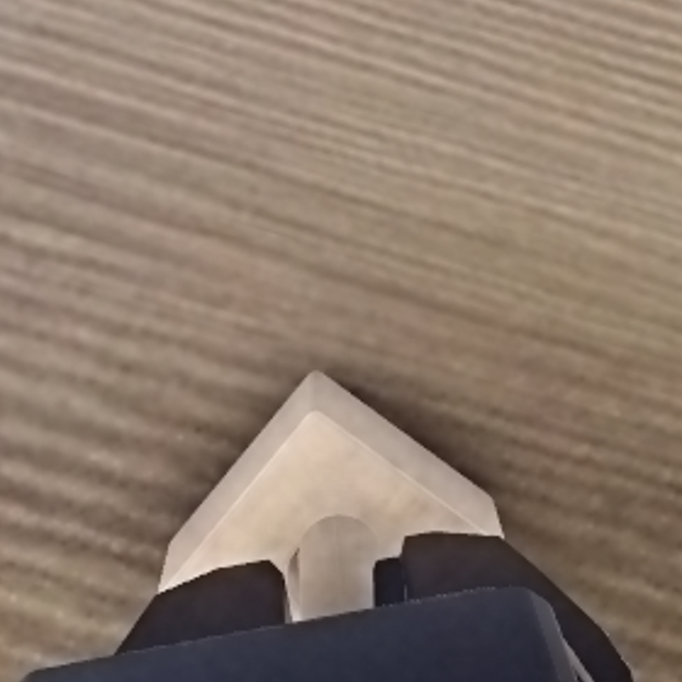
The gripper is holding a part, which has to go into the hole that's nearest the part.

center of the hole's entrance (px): (328, 578)
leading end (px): (338, 550)
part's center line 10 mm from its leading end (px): (342, 593)
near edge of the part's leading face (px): (338, 512)
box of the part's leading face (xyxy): [298, 512, 379, 587]
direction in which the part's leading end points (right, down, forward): [-0.03, -0.20, 0.98]
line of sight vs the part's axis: 25.7°
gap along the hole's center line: 9.1 mm
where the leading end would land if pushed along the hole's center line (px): (337, 519)
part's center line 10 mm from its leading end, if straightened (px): (340, 587)

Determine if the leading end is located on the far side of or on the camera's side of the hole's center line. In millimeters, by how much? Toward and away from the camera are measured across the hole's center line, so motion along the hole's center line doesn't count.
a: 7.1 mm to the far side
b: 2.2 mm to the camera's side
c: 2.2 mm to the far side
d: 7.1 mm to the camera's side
d

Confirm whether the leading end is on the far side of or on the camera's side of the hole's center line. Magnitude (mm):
7.1 mm to the camera's side

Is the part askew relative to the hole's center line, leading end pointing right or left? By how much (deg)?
1.5° left
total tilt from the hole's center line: 3.8°
